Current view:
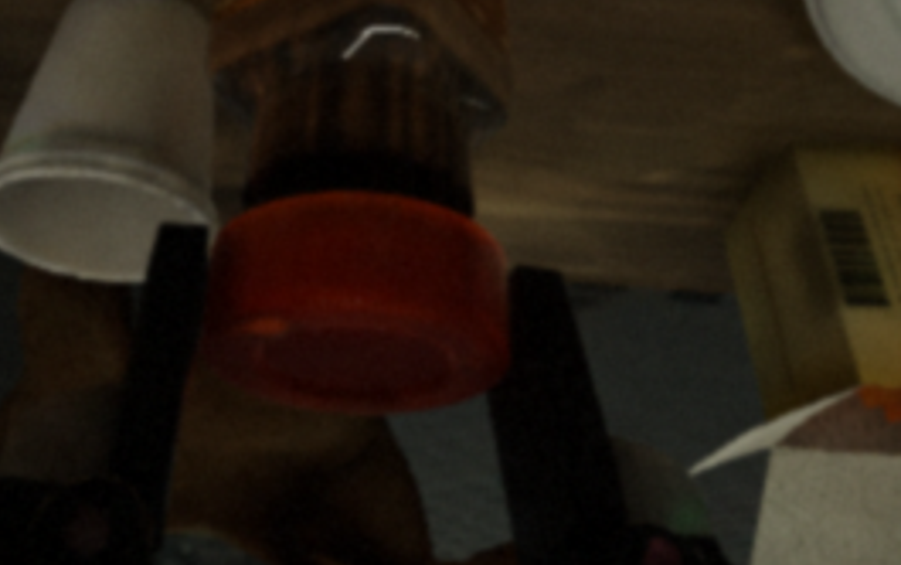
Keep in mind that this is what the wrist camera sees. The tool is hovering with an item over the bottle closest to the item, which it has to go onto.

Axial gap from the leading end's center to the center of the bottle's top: 1.03 cm
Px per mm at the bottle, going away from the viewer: 3.0
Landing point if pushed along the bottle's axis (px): [359, 204]
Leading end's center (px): [357, 265]

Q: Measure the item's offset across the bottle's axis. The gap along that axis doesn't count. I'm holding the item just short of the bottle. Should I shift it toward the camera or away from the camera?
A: I should shift it away from the camera.

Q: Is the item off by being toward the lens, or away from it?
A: Toward the lens, 1.7 mm.
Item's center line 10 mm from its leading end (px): [355, 330]

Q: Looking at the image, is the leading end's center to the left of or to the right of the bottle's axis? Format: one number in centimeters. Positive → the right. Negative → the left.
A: 0.02

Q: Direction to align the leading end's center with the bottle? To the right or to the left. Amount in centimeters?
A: 0.02 cm left
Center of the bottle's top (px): [357, 209]
